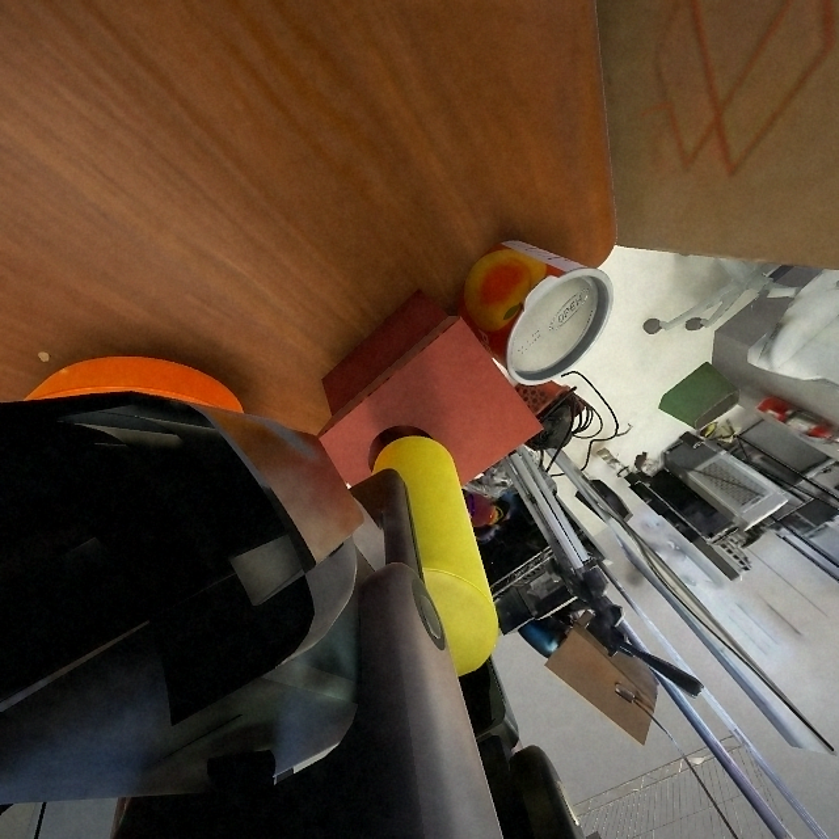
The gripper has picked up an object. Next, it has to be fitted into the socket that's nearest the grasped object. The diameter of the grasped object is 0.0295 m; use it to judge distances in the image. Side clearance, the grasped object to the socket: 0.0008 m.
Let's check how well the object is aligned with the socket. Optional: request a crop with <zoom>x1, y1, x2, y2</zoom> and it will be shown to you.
<zoom>300, 370, 490, 560</zoom>
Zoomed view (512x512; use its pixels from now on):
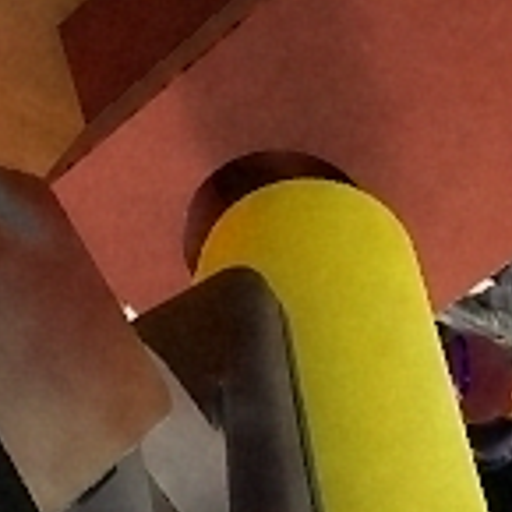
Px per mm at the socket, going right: 6.3
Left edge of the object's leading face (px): (198,276)
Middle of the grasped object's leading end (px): (308,279)
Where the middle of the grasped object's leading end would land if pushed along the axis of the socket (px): (307,216)
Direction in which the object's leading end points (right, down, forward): [-0.02, -0.31, 0.95]
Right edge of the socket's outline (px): (376,243)
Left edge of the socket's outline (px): (181,238)
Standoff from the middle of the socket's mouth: 20 mm
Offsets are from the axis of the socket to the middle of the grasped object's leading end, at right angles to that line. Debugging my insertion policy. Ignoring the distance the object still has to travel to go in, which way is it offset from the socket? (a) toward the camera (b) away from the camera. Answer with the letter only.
a
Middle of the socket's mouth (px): (279,240)
